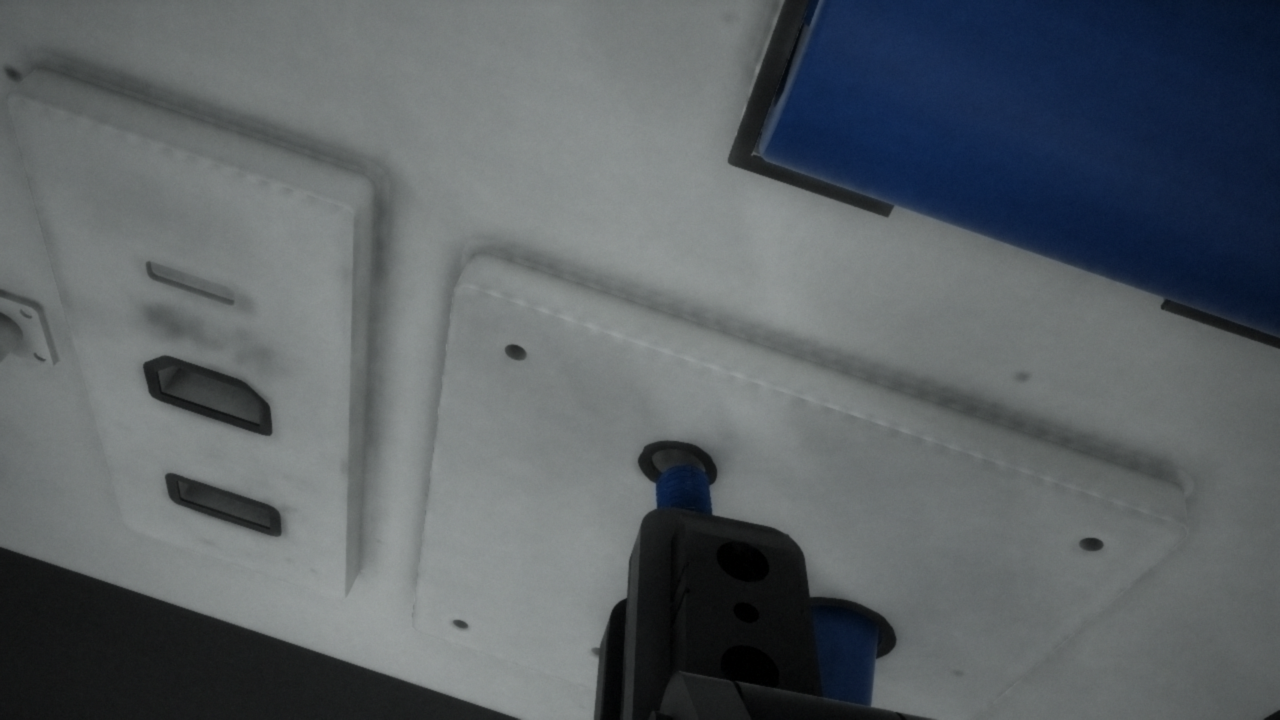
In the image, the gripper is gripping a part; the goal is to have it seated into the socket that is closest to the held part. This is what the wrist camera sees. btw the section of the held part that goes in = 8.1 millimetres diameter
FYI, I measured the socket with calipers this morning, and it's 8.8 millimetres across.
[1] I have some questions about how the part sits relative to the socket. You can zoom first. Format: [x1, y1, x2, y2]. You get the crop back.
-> [640, 400, 760, 520]
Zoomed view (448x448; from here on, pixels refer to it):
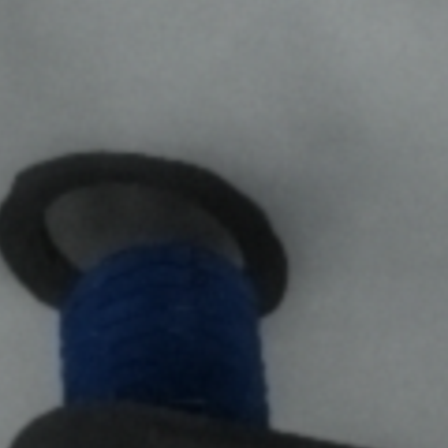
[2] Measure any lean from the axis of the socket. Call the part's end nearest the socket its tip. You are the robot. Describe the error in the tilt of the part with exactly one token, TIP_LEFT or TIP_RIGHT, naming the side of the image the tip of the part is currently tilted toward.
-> TIP_LEFT
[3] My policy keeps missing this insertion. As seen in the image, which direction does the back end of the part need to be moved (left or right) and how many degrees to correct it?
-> Left, 14 degrees
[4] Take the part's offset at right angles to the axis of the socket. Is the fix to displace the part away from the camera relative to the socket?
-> Yes
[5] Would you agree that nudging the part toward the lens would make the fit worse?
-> Yes
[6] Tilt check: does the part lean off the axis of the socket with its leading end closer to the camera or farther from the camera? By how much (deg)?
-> 13° farther
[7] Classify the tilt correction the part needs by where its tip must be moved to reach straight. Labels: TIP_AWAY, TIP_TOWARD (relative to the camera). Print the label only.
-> TIP_TOWARD
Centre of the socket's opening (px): (141, 250)
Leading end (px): (157, 309)
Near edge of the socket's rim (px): (157, 187)
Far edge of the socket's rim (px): (125, 309)
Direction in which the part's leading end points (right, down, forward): [-0.03, -0.59, 0.81]
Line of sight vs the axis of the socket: 53°
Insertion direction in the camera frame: [0.23, -0.71, 0.66]
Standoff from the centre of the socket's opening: 4.8 mm
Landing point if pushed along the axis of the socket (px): (180, 220)
